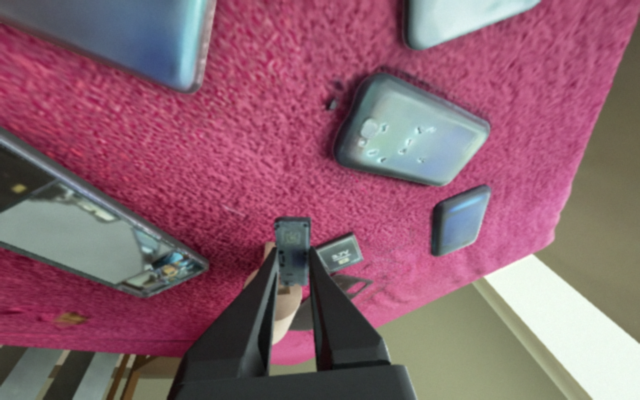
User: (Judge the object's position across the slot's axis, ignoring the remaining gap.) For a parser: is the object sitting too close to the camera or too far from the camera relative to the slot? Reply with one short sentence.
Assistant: It is too far from the camera.

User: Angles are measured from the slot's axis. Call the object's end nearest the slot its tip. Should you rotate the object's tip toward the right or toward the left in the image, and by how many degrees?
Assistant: Toward the left, 14°

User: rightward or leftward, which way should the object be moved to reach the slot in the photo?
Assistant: leftward

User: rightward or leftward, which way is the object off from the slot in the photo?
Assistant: rightward

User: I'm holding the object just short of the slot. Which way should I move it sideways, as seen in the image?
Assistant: Left.

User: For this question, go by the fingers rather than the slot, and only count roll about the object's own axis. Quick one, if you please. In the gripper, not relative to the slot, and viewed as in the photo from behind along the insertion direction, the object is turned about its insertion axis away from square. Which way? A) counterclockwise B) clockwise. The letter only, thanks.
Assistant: B

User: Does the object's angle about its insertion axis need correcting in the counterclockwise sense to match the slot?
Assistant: Yes.

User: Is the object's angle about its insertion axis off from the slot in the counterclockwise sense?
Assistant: No.

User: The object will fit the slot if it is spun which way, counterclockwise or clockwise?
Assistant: counterclockwise
